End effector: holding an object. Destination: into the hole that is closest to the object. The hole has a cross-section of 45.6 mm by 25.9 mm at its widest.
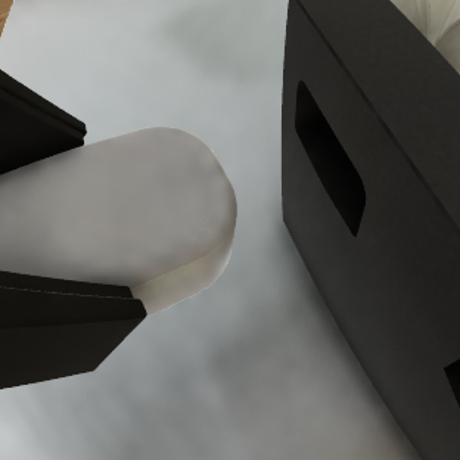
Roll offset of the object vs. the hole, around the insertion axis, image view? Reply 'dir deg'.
cw 2
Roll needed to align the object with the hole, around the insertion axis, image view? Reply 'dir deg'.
ccw 2
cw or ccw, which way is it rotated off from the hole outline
cw
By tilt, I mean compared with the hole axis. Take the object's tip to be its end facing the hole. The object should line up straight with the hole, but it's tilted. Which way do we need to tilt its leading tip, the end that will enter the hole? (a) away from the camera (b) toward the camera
b
